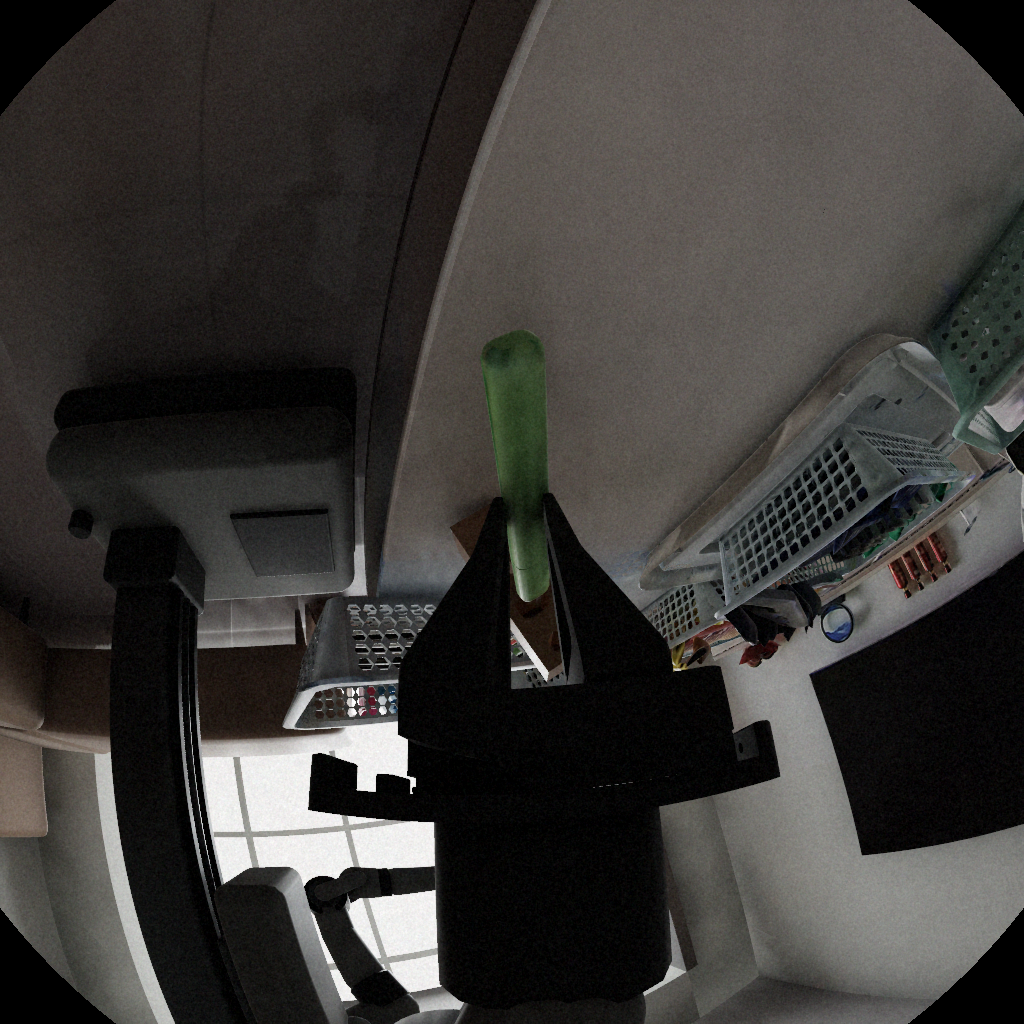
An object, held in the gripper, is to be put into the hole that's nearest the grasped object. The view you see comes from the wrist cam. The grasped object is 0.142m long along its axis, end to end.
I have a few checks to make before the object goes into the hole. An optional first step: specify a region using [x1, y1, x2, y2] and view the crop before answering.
[460, 520, 600, 660]
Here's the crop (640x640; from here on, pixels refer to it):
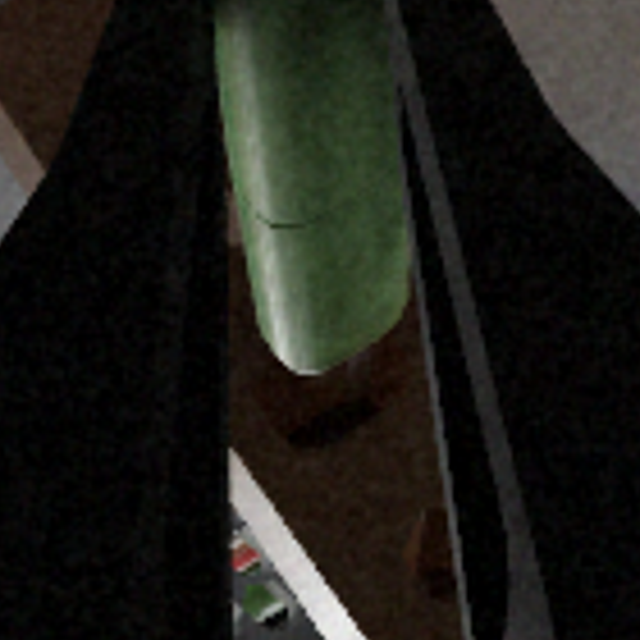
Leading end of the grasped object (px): (334, 326)
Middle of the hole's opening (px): (334, 382)
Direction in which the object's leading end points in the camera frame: [0.07, 0.57, 0.82]
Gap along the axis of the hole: 19.7 mm
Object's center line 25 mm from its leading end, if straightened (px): (333, 241)
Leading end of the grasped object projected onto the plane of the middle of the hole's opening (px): (335, 382)
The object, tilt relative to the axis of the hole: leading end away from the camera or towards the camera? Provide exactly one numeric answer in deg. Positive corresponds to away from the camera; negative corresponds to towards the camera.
-5.2
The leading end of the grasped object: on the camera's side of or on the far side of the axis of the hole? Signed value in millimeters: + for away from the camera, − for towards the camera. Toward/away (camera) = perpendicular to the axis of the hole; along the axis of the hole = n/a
0.0
